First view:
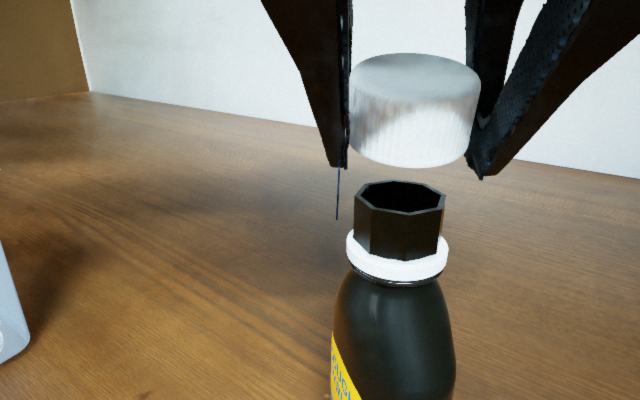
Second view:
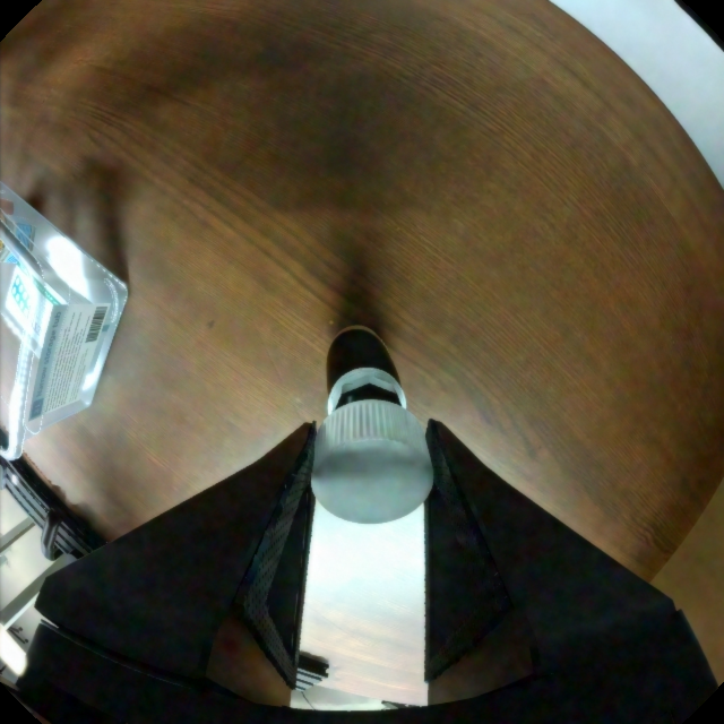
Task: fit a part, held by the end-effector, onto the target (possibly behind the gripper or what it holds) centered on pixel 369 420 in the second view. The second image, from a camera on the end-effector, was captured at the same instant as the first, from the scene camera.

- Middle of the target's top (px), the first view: (400, 195)
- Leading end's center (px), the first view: (405, 135)
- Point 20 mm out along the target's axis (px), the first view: (406, 123)
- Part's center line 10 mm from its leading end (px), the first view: (410, 98)
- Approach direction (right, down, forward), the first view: [0.00, 0.92, 0.40]
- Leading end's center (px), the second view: (370, 446)
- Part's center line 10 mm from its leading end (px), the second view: (371, 470)
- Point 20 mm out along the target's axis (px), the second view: (372, 445)
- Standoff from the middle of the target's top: 17 mm
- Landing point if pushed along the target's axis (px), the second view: (367, 425)
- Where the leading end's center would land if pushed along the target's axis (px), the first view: (400, 197)
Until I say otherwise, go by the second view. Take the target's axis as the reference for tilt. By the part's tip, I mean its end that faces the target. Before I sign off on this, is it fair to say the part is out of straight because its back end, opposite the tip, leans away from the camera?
Yes
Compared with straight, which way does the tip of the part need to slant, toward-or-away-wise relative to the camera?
Away from the camera
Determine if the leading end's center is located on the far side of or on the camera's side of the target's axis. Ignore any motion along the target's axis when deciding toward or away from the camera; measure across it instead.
Far side
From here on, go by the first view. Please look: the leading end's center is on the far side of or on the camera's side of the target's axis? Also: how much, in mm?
2 mm to the camera's side
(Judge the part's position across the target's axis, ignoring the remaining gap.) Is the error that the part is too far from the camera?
No
